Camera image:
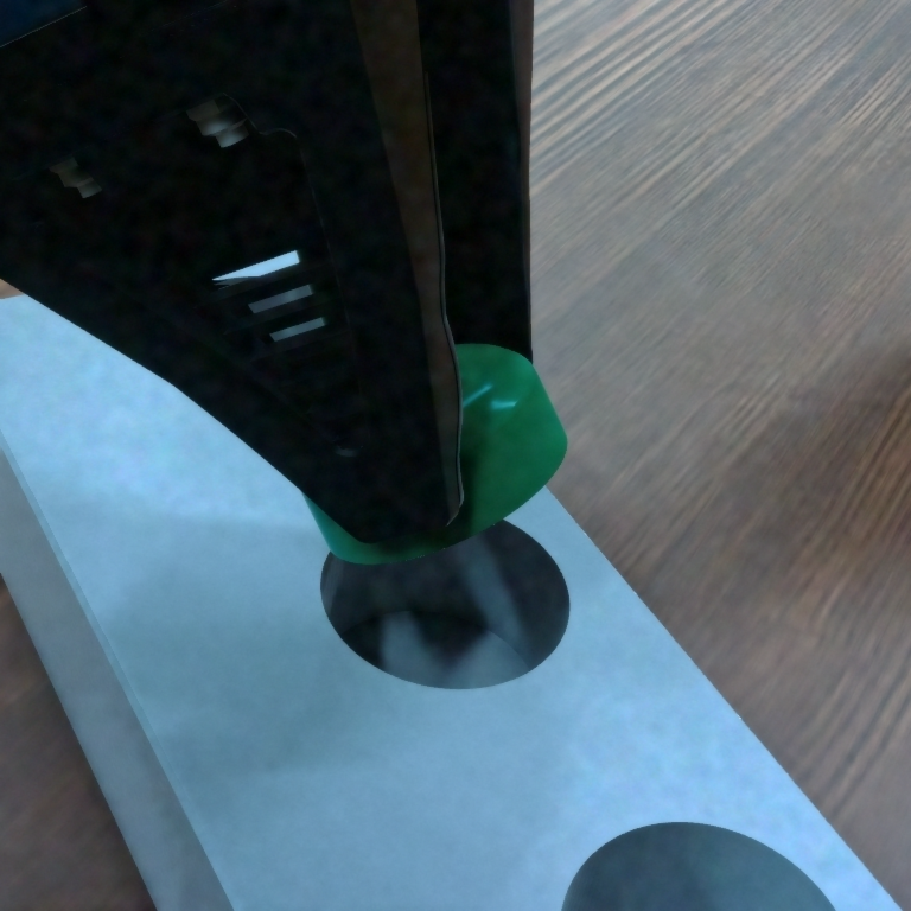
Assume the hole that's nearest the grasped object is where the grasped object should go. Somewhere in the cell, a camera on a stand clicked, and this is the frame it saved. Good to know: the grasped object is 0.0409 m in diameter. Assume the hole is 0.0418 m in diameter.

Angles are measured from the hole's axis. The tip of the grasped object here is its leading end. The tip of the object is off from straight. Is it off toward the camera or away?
toward
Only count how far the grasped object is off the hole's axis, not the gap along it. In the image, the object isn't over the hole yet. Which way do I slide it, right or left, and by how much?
Right, 2.9 mm
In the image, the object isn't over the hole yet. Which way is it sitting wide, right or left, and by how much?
Left, 2.9 mm
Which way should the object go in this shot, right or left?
It should go right.
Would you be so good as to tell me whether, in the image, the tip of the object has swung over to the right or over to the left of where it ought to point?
It has swung 32.3° over to the right.
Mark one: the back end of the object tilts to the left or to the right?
left
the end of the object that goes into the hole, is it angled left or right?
right
